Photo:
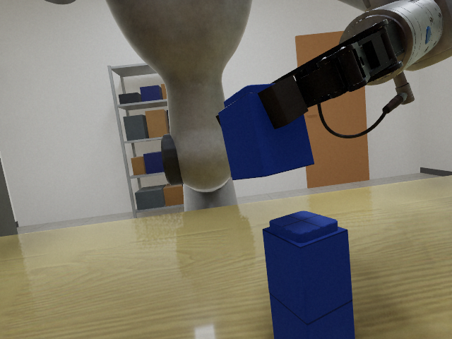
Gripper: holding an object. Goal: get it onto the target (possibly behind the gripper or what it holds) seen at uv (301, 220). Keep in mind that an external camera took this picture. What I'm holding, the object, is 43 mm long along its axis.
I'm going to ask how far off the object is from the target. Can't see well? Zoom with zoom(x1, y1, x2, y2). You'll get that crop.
zoom(150, 60, 390, 300)
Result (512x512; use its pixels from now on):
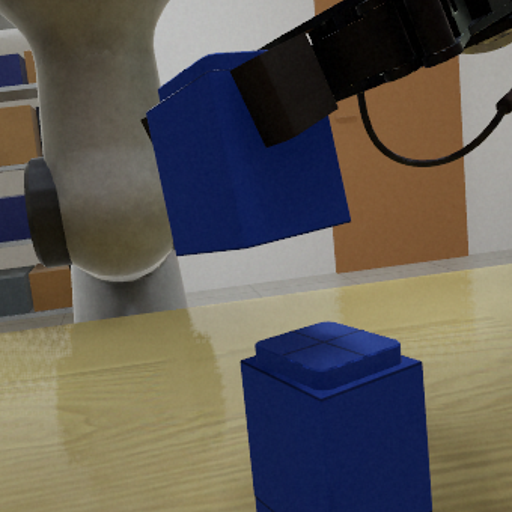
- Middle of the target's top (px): (324, 341)
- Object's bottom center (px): (259, 240)
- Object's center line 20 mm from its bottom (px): (242, 161)
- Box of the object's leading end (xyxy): [175, 221, 353, 256]
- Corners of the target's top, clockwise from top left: (248, 342), (327, 318), (407, 341), (319, 372)
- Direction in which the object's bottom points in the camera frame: [0.21, 0.98, 0.01]
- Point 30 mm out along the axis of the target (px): (314, 222)
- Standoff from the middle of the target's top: 26.9 mm
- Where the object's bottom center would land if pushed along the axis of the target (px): (270, 343)

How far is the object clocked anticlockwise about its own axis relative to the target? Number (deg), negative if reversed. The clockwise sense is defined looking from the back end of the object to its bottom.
3

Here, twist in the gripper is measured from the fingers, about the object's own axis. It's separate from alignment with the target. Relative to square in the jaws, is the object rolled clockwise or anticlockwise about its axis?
Clockwise

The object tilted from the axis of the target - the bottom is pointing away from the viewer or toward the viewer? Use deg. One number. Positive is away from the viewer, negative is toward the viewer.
-6

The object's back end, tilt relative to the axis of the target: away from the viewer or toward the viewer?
Away

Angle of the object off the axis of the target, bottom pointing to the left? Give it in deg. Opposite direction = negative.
-7

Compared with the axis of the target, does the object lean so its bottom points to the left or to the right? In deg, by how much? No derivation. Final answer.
7° right

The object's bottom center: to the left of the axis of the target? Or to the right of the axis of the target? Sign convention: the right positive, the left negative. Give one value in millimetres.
-13.3

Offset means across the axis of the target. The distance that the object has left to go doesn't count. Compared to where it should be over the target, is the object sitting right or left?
left
